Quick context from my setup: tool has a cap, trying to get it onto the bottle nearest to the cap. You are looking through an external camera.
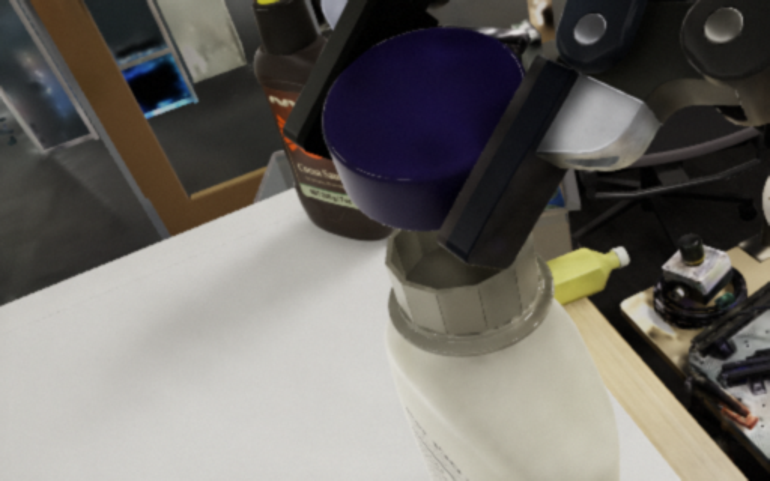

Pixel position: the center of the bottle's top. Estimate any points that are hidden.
(457, 240)

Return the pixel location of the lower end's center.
(434, 152)

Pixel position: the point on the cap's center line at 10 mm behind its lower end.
(426, 121)

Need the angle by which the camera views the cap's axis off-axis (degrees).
40

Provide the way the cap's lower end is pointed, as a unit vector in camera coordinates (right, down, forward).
[0.24, 0.52, 0.82]

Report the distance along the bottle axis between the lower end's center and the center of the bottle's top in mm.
24.4 mm

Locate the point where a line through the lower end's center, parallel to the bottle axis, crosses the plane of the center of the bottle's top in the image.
(456, 239)

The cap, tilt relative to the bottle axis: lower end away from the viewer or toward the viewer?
away

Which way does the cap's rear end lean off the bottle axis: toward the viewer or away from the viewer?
toward

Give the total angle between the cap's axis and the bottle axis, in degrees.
18
